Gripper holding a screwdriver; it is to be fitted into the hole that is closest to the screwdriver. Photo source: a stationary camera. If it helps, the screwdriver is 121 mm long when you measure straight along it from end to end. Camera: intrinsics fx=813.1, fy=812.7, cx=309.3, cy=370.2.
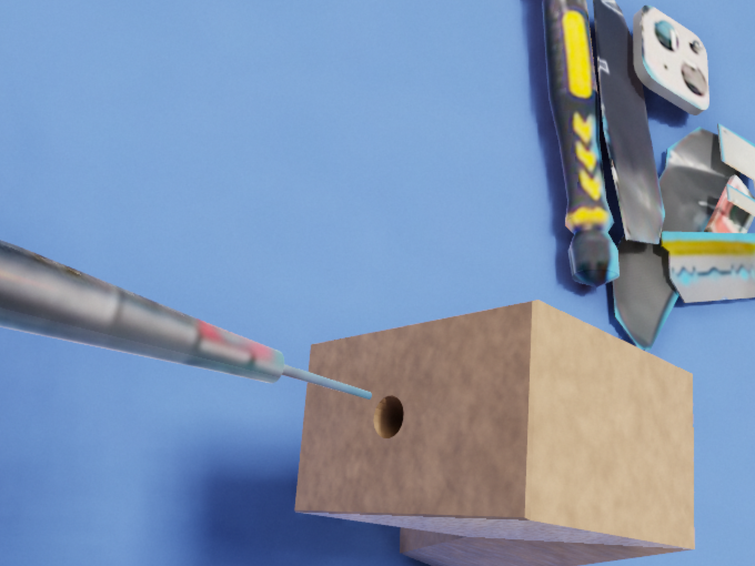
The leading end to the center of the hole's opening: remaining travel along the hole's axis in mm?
7 mm
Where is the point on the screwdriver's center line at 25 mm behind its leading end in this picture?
(241, 357)
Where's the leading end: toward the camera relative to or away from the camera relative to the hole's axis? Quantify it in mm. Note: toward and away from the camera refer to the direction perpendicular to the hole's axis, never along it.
toward, 1 mm
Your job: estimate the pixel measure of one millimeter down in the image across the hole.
6.2
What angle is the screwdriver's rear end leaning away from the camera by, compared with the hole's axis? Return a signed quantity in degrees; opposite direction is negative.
0
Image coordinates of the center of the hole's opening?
(388, 416)
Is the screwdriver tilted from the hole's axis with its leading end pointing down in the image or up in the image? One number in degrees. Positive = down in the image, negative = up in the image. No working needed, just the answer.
1
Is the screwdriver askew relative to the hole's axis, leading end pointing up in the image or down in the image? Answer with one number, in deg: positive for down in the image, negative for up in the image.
1
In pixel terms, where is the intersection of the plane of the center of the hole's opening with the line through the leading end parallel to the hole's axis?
(398, 404)
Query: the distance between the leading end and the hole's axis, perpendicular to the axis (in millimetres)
3 mm
